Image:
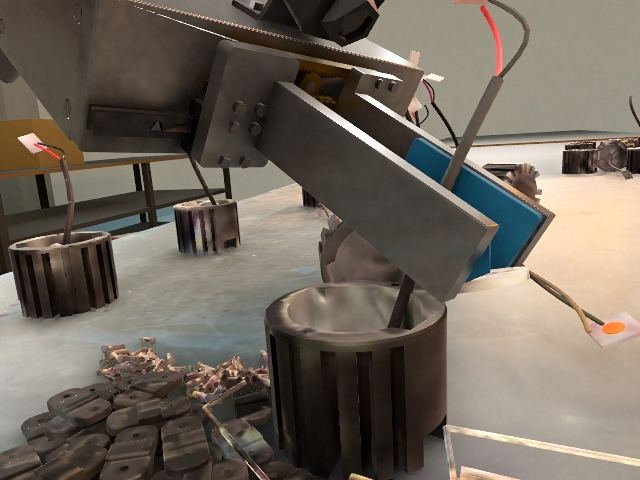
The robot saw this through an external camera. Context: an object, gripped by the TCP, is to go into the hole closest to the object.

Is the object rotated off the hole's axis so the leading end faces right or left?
right

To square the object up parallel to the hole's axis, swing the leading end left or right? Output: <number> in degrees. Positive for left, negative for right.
10

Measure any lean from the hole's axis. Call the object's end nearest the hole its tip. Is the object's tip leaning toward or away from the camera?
It's leaning toward the camera.

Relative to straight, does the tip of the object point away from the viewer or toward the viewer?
toward

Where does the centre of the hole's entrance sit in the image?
(354, 305)

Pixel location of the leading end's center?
(480, 285)

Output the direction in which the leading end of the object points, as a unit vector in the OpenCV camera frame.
[0.19, 0.98, -0.04]

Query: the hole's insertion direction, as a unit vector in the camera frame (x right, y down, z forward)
[0.06, 0.98, 0.21]

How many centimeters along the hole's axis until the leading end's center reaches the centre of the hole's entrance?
0.46 cm

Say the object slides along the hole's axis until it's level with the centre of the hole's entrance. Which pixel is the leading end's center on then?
(480, 301)

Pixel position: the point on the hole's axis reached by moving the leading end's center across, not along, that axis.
(353, 290)
